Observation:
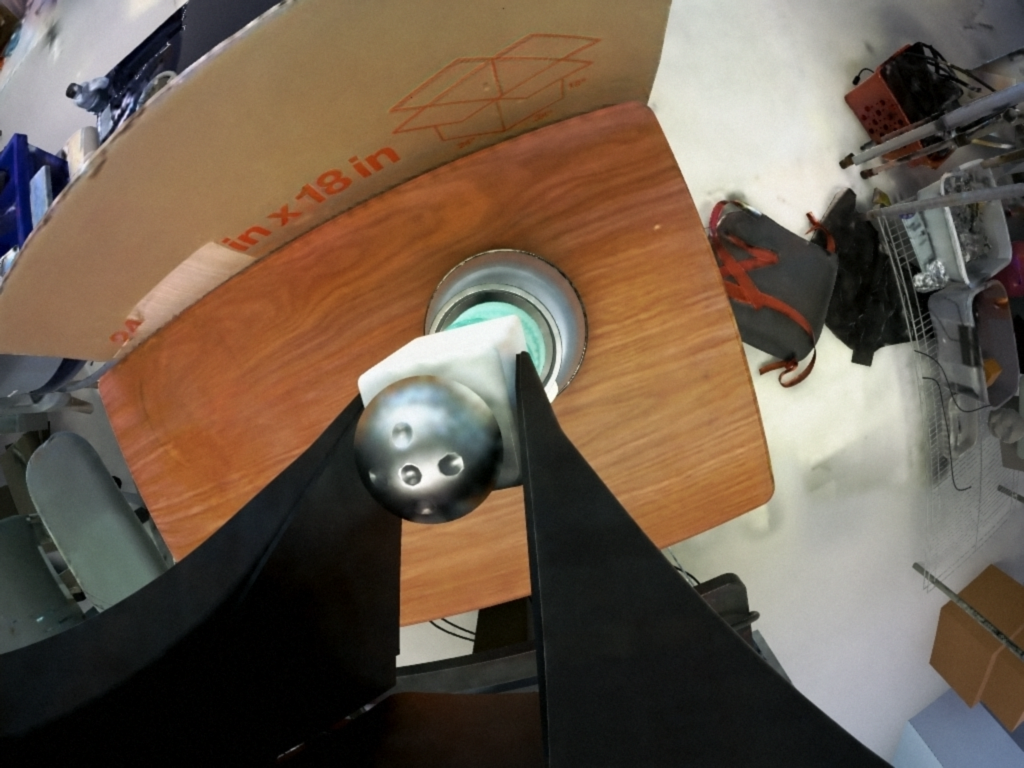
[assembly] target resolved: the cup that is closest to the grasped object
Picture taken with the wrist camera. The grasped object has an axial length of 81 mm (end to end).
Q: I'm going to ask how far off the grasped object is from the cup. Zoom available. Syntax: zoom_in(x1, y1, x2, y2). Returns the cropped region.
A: zoom_in(310, 310, 560, 560)
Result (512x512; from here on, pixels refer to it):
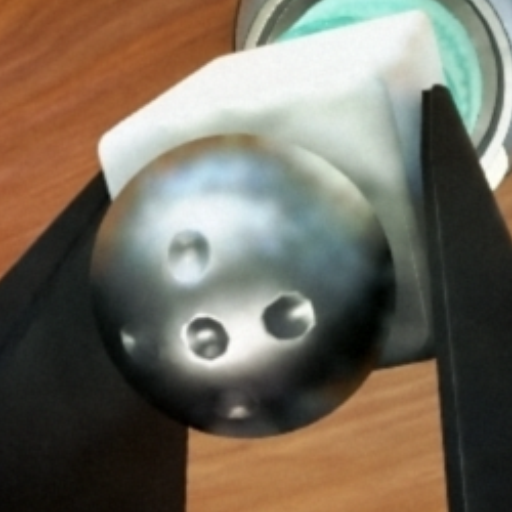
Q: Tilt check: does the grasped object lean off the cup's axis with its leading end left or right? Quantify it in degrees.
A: right, 1 deg
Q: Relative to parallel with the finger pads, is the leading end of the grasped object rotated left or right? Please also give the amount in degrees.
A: 0 deg
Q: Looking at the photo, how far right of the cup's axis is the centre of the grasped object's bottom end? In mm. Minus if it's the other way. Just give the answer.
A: 0.4
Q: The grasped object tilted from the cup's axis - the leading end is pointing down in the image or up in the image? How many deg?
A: up, 1 deg
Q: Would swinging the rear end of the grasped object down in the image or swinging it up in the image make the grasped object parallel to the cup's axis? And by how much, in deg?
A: up, 1 deg
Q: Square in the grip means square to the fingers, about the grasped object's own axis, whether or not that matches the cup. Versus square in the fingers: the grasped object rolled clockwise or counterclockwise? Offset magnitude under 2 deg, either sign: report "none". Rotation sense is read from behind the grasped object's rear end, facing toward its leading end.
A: counterclockwise
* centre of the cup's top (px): (345, 135)
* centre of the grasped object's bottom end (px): (344, 140)
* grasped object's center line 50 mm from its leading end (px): (284, 226)
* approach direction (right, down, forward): [0.04, -0.18, 0.98]
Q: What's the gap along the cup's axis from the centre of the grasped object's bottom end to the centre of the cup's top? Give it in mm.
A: Can't tell exactly from nearly end-on: about 0 to 13 mm. A look from the side would help.
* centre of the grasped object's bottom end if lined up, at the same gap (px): (342, 140)
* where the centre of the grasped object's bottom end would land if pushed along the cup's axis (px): (347, 136)
